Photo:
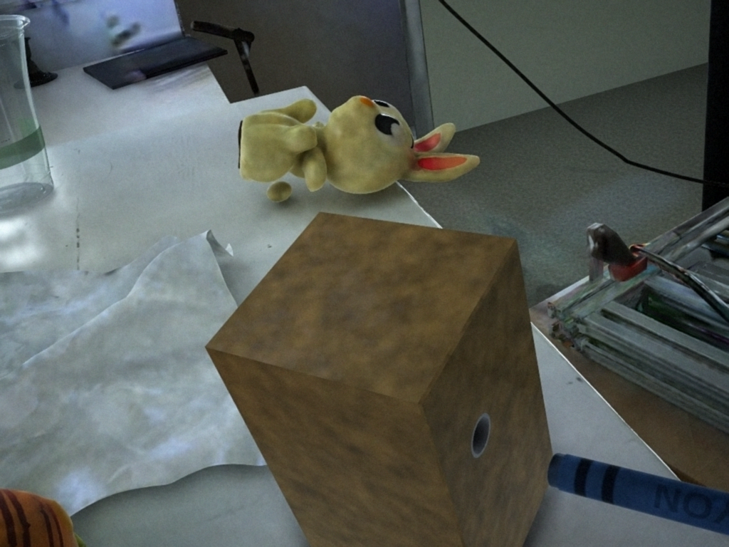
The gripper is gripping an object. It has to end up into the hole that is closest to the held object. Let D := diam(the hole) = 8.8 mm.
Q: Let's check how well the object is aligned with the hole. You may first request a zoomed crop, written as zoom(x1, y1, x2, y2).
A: zoom(359, 177, 729, 547)
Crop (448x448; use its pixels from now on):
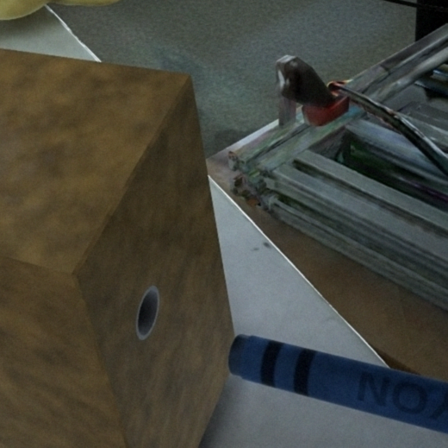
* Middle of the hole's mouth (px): (147, 312)
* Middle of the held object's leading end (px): (234, 354)
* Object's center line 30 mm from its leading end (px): (411, 398)
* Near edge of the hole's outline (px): (139, 310)
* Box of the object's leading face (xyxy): [226, 333, 242, 374]
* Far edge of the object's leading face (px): (241, 355)
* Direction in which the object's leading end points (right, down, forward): [-0.82, -0.11, 0.56]
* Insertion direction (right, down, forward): [-0.84, -0.15, 0.52]
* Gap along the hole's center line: 18.5 mm
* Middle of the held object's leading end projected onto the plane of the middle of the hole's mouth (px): (140, 327)

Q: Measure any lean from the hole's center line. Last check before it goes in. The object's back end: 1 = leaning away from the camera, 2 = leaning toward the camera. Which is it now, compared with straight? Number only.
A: 2

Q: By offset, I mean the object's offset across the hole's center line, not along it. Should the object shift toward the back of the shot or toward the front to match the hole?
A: Toward the back

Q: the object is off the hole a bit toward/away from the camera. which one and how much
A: toward, 1.9 mm

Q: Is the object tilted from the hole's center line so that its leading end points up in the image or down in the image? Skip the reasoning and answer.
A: Down

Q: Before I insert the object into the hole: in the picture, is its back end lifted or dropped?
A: Lifted
